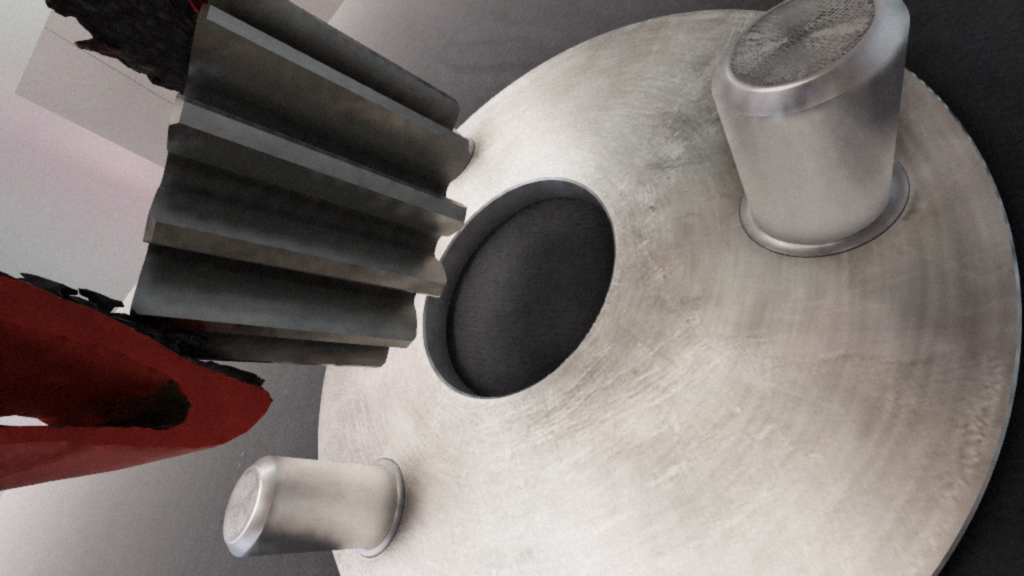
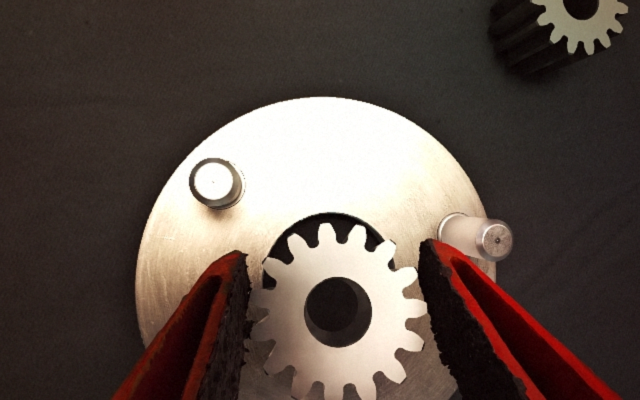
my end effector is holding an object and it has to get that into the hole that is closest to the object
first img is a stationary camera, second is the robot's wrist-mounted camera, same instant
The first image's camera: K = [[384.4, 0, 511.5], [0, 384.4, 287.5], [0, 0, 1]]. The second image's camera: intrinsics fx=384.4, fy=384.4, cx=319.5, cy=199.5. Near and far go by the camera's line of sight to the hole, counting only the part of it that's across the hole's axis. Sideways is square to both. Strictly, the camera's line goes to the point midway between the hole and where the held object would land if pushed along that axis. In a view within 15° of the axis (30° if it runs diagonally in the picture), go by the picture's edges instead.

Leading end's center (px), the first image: [391, 228]
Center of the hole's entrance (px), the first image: [503, 277]
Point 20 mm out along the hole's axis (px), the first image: [434, 231]
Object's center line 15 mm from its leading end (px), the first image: [281, 195]
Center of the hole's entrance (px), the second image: [331, 280]
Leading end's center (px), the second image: [332, 304]
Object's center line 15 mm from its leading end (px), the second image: [335, 308]
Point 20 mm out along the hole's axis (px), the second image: [343, 293]
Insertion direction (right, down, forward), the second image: [-0.18, 0.00, 0.98]
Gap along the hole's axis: 29.3 mm
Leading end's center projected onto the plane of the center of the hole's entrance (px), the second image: [315, 283]
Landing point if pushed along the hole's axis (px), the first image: [507, 299]
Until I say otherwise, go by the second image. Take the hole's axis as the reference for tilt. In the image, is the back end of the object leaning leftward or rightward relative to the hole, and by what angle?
Leftward, 9°
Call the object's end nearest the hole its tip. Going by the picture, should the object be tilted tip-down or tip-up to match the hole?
tip-up
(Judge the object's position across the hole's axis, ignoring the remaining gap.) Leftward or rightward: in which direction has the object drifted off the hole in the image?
Leftward
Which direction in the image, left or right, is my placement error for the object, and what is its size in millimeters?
Left, 5.9 mm
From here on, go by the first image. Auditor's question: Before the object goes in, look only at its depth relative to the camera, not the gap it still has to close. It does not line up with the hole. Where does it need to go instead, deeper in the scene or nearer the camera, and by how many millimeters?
Deeper in the scene, 4.8 mm
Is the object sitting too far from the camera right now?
No
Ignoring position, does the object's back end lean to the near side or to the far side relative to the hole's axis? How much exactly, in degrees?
2° to the far side
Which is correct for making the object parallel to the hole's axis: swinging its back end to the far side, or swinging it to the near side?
Near side
